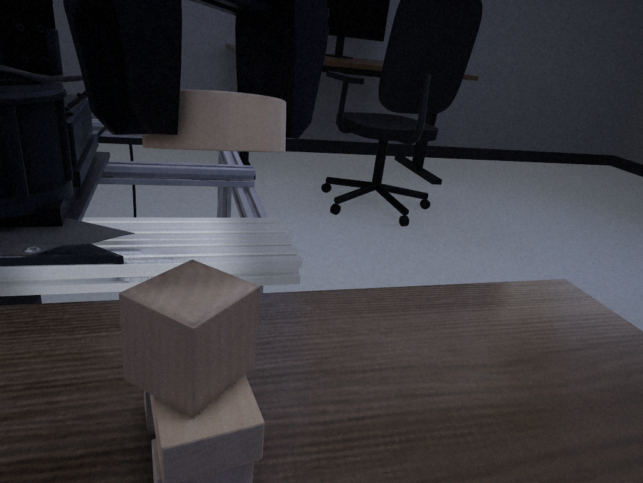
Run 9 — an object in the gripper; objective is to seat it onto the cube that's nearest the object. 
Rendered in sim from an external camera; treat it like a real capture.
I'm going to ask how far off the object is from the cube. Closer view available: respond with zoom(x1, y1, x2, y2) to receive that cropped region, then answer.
zoom(40, 30, 390, 380)
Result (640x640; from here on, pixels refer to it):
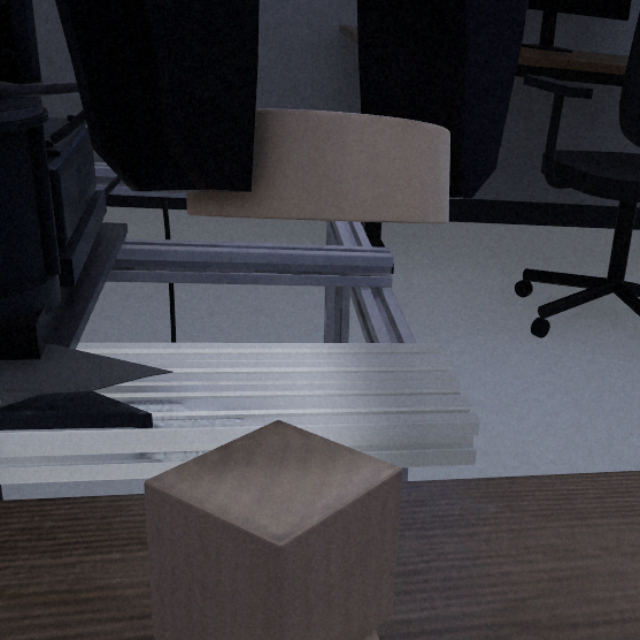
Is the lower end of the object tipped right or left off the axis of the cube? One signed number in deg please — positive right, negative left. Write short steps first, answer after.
Lower end at (322, 219)
10 mm back along its center line: (321, 157)
If it were straight, that would be at (323, 158)
The difference has a component of 1.5 px left
At about 6.32 px/mm, that's 1.5 / 6.32 = 0.2 mm
Its tail end leans asin(0.2 / 10) = 1° that way, so its lower end points right
=> 1
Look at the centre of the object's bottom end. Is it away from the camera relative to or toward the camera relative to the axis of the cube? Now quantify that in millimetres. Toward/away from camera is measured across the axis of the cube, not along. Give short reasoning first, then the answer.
Lower end at (322, 219), cube at (279, 472)
Gap along the axis ≈ 37.6 mm
Pushed straight on, it lands at (317, 421)
Its miss has a component of 50.4 px away from the camera
Scale that way ≈ 2.76 px/mm
Offset = 50.4 / 2.76 = 18.3 mm
=> 18.3 mm away
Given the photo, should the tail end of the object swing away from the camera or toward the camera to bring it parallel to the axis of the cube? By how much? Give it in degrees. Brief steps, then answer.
Lower end at (322, 219)
10 mm back along its center line: (321, 157)
If it were straight, that would be at (323, 158)
The difference has a component of 2.6 px away from the camera
At about 1.13 px/mm, that's 2.6 / 1.13 = 2.3 mm
Its tail end leans asin(2.3 / 10) = 13° that way, so its lower end points toward the camera
=> 13° toward
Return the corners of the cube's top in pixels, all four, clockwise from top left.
(141, 478), (279, 415), (405, 467), (279, 546)
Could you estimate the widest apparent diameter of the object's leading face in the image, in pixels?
261
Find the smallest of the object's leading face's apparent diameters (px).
5
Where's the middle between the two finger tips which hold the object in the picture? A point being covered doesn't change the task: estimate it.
(320, 196)
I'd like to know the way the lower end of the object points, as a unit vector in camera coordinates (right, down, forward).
[-0.03, 0.98, 0.19]
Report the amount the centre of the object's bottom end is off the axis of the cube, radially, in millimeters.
19.3
